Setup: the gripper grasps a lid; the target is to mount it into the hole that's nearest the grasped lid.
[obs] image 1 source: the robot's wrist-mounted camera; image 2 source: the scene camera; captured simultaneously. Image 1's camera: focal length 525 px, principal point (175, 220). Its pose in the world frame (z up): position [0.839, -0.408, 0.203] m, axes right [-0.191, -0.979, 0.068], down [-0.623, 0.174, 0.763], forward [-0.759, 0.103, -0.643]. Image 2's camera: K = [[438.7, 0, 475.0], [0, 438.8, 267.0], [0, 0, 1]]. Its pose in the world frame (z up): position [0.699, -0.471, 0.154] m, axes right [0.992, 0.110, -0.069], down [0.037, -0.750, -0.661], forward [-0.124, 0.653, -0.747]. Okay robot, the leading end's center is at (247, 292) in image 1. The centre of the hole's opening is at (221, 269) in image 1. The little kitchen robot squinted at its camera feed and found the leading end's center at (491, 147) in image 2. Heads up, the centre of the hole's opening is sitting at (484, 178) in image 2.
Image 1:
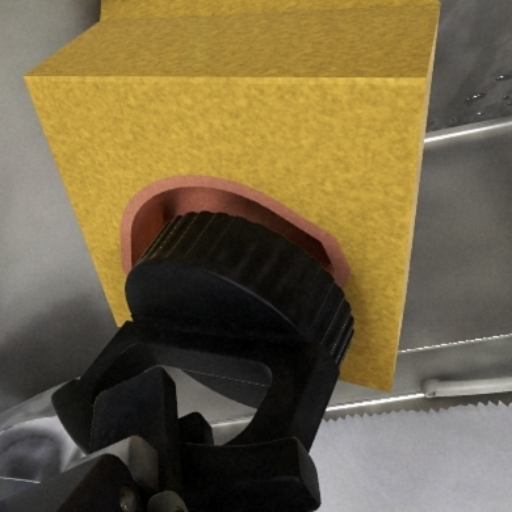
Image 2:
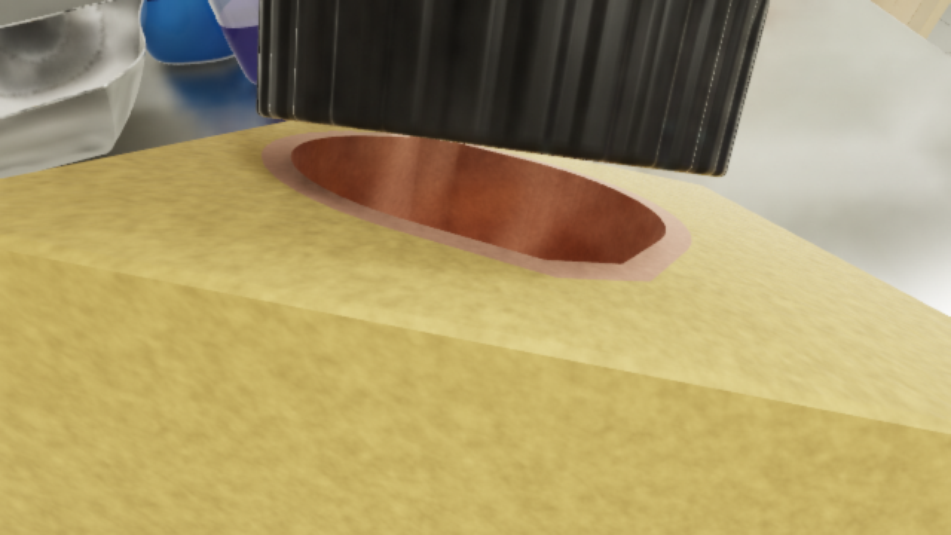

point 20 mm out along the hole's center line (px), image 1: (199, 312)
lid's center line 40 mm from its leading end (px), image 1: (185, 395)
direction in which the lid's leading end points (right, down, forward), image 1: [0.51, -0.65, 0.57]
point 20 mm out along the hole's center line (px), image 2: (507, 68)
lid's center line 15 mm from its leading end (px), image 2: (504, 48)
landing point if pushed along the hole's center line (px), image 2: (482, 192)
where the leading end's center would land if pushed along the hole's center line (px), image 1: (254, 275)

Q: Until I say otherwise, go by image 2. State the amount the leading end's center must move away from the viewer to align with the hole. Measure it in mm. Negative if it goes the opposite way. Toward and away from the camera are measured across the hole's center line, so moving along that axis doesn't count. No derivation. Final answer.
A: 11.8

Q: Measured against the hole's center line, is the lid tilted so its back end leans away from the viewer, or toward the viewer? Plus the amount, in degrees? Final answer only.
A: away, 8°

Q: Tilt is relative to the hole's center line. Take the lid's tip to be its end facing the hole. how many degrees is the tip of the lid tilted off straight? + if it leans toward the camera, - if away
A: +8°

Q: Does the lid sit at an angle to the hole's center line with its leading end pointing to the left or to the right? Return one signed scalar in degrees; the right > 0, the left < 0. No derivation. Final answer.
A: 4

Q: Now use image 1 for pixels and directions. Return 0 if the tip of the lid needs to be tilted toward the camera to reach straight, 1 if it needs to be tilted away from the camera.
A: 1

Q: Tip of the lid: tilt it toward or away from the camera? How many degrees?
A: Away, 7°
